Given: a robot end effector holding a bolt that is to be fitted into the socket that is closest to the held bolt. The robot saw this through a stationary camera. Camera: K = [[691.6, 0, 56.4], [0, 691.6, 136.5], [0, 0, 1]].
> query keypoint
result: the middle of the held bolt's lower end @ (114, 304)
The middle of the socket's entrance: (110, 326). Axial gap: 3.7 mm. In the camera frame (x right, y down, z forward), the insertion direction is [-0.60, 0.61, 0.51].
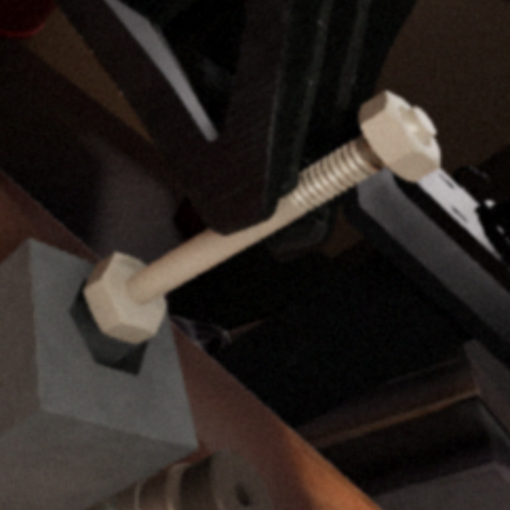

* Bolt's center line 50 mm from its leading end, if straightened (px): (320, 149)
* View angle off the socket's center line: 52°
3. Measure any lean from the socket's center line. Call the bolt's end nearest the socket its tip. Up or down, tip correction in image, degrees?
Down 5°
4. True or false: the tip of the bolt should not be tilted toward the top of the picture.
True
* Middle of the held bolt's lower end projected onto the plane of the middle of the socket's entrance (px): (102, 313)
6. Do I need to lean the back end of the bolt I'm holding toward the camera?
No.
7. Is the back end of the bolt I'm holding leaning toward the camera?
Yes.
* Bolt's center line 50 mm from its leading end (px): (331, 176)
